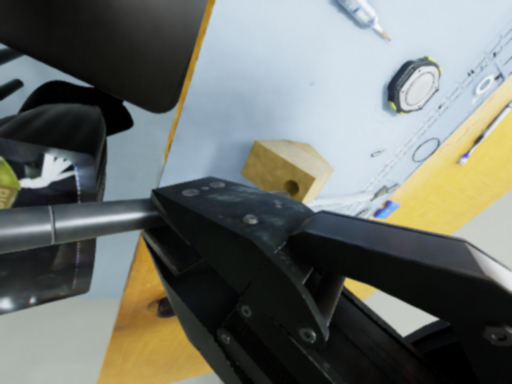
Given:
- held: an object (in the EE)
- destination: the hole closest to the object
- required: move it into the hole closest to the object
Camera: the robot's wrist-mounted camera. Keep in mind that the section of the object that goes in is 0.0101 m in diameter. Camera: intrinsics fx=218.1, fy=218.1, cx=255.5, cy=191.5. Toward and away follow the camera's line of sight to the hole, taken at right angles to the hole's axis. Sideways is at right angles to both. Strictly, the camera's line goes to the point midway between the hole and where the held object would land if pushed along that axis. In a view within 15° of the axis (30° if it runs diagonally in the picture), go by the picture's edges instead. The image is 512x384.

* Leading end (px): (287, 196)
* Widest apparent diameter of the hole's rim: 17 px
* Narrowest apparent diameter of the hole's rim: 15 px
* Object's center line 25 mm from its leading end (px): (260, 199)
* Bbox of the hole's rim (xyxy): [283, 180, 298, 196]
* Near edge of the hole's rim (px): (298, 184)
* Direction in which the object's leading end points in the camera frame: [0.68, -0.06, 0.74]
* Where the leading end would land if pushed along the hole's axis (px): (292, 193)
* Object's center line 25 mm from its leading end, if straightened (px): (267, 206)
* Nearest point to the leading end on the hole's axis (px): (285, 190)
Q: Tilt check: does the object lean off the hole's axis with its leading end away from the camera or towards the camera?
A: Towards
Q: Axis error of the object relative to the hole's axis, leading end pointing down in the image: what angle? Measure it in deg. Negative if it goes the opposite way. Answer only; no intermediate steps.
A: 12
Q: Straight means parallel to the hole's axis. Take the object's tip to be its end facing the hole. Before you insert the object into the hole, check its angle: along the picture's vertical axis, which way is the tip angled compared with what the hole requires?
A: Down
